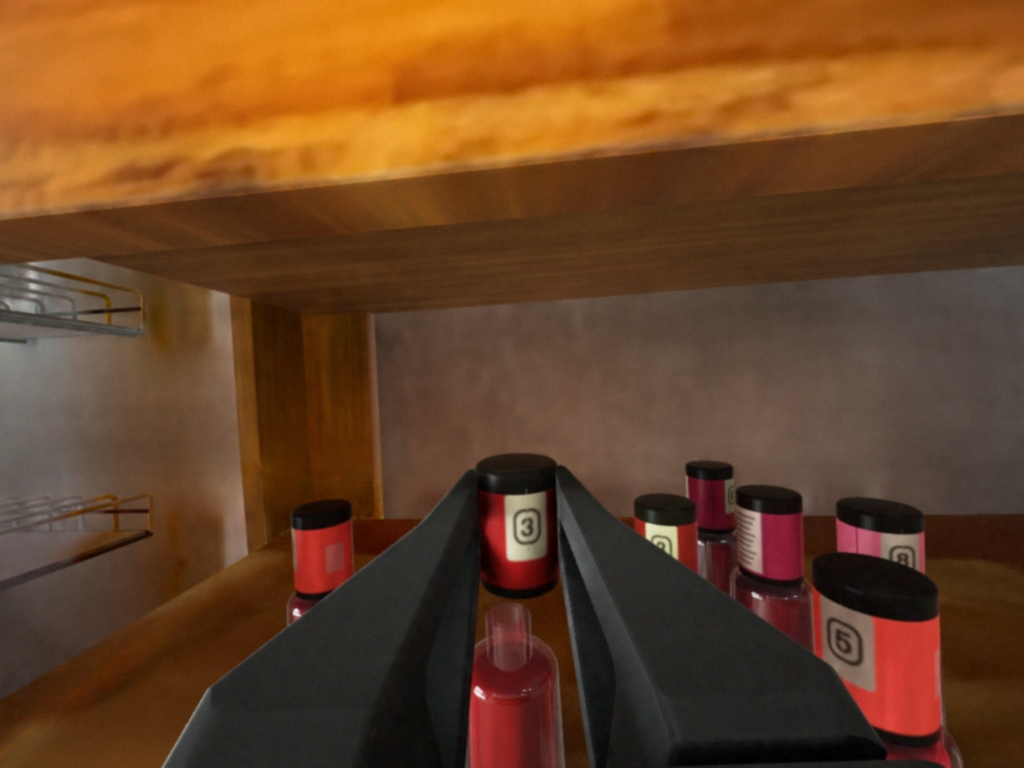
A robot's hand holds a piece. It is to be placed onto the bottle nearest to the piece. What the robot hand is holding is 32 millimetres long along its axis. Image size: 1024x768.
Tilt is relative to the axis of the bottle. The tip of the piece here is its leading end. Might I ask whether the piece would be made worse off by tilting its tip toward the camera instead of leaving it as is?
No
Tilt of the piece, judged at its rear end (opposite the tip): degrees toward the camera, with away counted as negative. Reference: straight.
3°
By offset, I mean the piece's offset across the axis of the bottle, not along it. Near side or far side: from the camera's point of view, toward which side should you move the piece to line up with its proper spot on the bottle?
Far side
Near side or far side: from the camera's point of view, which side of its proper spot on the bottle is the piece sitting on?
Near side
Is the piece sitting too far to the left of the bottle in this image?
No
